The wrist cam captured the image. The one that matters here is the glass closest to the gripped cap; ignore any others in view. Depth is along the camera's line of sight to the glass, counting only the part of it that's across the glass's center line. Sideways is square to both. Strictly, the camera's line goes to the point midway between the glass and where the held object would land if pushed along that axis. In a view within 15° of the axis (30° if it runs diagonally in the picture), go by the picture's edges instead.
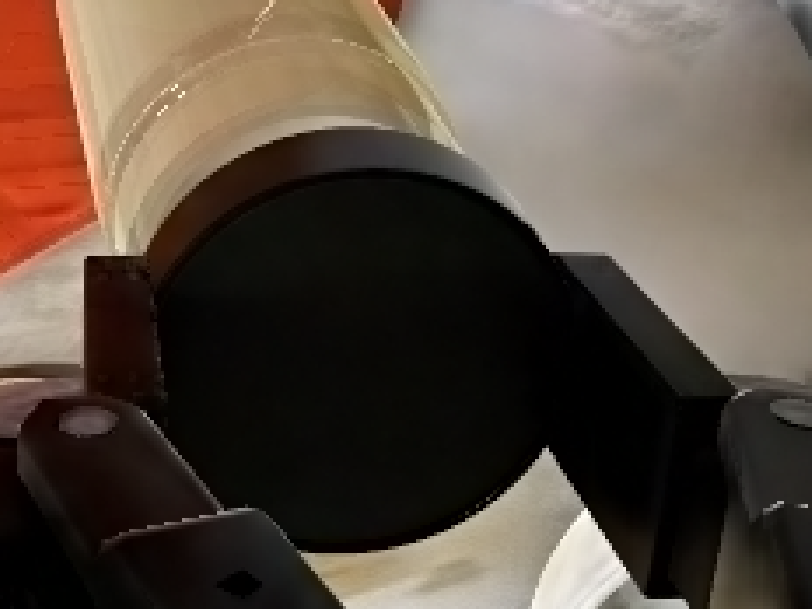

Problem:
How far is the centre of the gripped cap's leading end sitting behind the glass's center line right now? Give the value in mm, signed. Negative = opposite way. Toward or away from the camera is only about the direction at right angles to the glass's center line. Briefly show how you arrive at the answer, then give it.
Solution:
Leading end at [337, 322], glass at [306, 256]
Gap along the axis ≈ 9.3 mm
Pushed straight on, it lands at [318, 277]
Its miss has a component of 24.2 px away from the viewer
Scale that way ≈ 6.57 px/mm
Offset = 24.2 / 6.57 = 3.7 mm
Answer: 3.7
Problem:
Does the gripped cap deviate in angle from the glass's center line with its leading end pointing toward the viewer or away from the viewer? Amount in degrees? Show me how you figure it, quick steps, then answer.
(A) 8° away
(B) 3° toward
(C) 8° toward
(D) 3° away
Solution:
If it were straight, the gripped cap would be seen about 39° from end-on
It's seen about 31° from end-on
Its tail end leans 39 - 31 = 8° toward the viewer, so its leading end points away from the viewer
Answer: A
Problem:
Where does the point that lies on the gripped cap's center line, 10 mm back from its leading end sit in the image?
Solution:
[353, 365]
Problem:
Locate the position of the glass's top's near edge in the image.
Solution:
[244, 108]
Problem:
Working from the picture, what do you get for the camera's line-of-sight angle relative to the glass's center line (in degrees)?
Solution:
36°
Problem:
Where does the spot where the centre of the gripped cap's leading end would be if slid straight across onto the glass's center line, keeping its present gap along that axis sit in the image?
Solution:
[324, 300]
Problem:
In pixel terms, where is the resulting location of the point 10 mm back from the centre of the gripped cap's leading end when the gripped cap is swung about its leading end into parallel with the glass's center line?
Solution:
[359, 374]
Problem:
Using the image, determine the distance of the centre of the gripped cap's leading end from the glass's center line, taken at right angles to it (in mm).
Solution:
3.7 mm
